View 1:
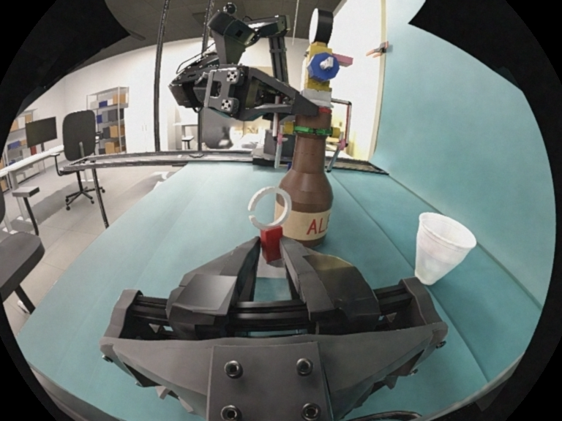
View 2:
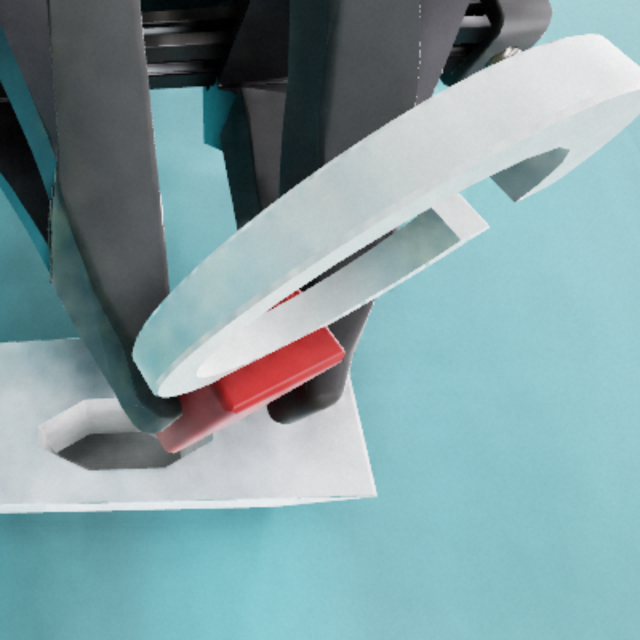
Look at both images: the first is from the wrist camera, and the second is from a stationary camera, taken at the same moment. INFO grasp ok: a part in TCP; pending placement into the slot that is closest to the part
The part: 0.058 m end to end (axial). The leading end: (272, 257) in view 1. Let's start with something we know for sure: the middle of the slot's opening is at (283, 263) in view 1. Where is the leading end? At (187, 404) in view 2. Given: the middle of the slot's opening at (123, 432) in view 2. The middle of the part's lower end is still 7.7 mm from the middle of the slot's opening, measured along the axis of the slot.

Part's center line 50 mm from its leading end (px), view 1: (270, 198)
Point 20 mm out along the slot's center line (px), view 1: (286, 243)
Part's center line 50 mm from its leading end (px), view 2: (412, 199)
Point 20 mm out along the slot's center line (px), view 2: (129, 405)
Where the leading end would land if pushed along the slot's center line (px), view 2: (180, 415)
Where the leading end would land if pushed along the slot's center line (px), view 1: (272, 264)

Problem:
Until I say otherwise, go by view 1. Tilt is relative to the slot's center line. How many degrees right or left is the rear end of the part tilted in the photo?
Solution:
5.2° left.

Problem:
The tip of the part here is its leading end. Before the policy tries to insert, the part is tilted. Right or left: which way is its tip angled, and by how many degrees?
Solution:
Right, 5.2 degrees

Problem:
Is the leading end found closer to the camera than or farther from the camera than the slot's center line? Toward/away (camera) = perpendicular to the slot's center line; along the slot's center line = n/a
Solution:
Closer

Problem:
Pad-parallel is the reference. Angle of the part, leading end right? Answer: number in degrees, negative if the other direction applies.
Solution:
-0.1

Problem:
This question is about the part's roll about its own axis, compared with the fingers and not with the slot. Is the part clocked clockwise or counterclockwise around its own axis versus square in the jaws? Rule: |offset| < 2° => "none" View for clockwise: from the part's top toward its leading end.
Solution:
Counterclockwise

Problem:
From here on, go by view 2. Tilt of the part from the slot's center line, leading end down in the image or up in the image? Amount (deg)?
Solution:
Down, 0.1°
